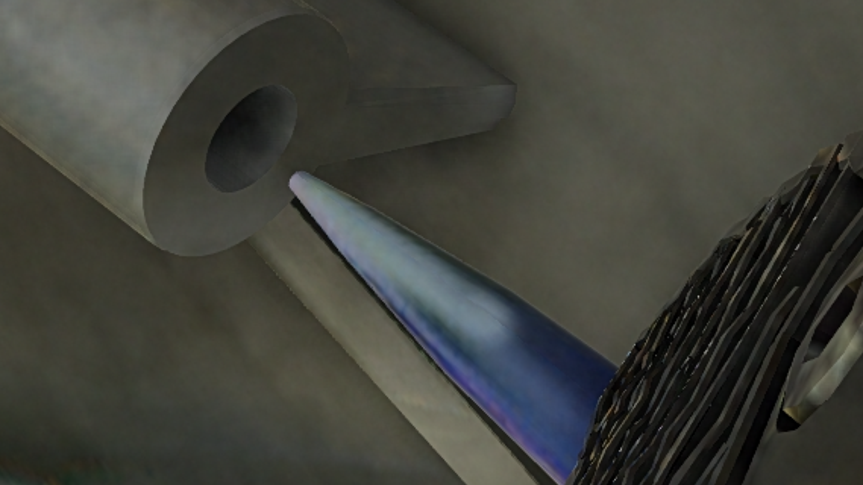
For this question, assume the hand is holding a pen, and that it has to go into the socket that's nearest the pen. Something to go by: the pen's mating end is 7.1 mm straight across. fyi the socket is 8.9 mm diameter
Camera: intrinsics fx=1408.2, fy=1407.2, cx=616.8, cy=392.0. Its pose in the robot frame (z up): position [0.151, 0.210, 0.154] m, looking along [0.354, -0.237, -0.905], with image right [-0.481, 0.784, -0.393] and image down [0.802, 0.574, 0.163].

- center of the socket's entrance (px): (252, 139)
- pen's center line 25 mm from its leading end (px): (569, 408)
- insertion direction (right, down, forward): [-0.78, -0.57, 0.24]
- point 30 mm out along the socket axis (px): (580, 380)
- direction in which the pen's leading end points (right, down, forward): [-0.75, -0.62, 0.22]
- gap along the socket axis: 6.3 mm
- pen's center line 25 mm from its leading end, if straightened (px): (582, 389)
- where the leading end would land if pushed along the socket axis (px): (227, 128)
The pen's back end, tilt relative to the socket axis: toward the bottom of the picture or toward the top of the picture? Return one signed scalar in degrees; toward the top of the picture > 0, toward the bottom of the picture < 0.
-3
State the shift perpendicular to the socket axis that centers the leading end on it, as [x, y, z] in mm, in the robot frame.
[0.9, 0.0, -3.2]
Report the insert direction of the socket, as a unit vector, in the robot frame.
[0.00, -1.00, 0.00]
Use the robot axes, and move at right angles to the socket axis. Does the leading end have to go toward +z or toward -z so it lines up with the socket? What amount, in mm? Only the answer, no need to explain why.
-z, 3.2 mm
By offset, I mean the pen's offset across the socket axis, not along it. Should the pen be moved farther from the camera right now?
Yes
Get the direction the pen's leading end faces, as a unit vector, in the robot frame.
[-0.06, -1.00, 0.00]
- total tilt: 4 deg
